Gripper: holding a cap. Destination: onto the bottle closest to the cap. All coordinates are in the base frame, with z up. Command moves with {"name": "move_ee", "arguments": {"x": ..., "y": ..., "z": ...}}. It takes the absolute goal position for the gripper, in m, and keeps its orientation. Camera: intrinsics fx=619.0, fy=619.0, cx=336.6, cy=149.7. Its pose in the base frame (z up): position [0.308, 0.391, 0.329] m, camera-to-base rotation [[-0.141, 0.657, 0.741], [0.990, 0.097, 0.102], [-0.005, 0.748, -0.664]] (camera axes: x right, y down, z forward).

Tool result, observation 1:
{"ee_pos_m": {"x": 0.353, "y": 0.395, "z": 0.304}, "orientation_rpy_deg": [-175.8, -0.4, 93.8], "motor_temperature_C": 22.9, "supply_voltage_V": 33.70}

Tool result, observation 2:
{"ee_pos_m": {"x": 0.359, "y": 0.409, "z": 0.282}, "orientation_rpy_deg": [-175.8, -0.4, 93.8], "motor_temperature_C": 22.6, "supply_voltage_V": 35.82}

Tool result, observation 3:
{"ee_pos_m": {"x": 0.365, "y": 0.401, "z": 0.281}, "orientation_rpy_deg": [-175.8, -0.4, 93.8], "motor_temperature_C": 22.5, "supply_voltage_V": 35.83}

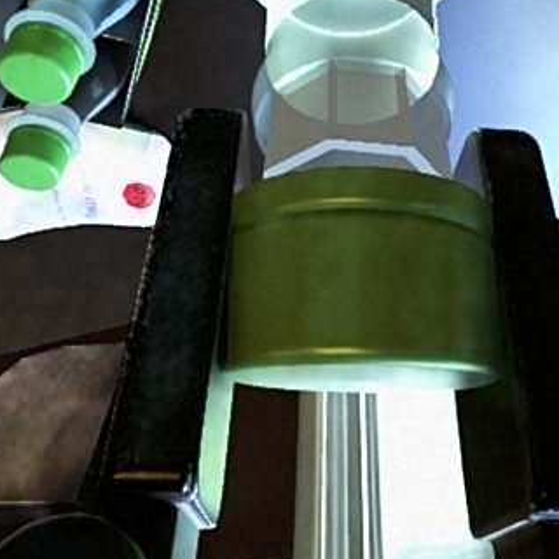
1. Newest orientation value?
[-175.8, -0.4, 93.8]
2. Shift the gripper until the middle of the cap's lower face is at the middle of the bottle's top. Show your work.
Now at {"x": 0.365, "y": 0.401, "z": 0.281}
Move by {"x": 0.003, "y": 0.000, "z": -0.004}
x: 0.365 + 0.003 = 0.368
y: 0.401 + 0.000 = 0.401
z: 0.281 - 0.004 = 0.277
Answer: {"name": "move_ee", "arguments": {"x": 0.368, "y": 0.401, "z": 0.277}}
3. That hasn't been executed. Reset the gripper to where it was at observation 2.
{"name": "move_ee", "arguments": {"x": 0.359, "y": 0.409, "z": 0.282}}
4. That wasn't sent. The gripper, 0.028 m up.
{"name": "move_ee", "arguments": {"x": 0.365, "y": 0.401, "z": 0.309}}
